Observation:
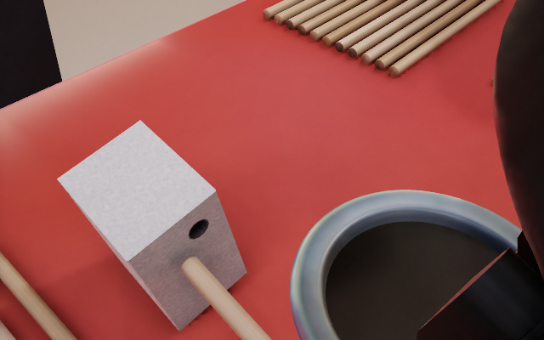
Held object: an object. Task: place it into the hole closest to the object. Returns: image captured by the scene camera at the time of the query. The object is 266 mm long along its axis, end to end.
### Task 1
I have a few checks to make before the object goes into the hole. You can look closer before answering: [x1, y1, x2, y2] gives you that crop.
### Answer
[130, 200, 260, 330]
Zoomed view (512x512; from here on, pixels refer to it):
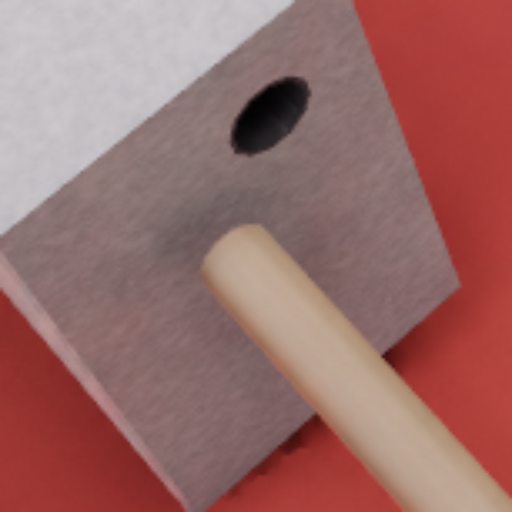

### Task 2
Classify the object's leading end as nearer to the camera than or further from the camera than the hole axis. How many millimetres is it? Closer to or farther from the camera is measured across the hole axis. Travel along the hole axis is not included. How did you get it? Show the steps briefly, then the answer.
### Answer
Leading end at [229, 251], hole at [270, 116]
Gap along the axis ≈ 4.1 mm
Pushed straight in, it lands at [201, 220]
Its miss has a component of 27.3 px further from the camera
Scale that way ≈ 6.2 px/mm
Offset = 27.3 / 6.2 = 4.4 mm
Answer: Further, 4.4 mm

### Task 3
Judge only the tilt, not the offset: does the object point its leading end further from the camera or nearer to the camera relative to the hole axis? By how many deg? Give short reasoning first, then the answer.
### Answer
Leading end at [229, 251]
20 mm back along its center line: [379, 418]
If it were straight, that would be at [378, 410]
The difference has a component of 6.3 px further from the camera
At about 5.27 px/mm, that's 6.3 / 5.27 = 1.2 mm
Its rear end leans asin(1.2 / 20) = 3° that way, so its leading end points nearer to the camera
Answer: Nearer, 3°

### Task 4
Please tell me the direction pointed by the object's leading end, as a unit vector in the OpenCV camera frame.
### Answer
[-0.67, -0.59, 0.46]
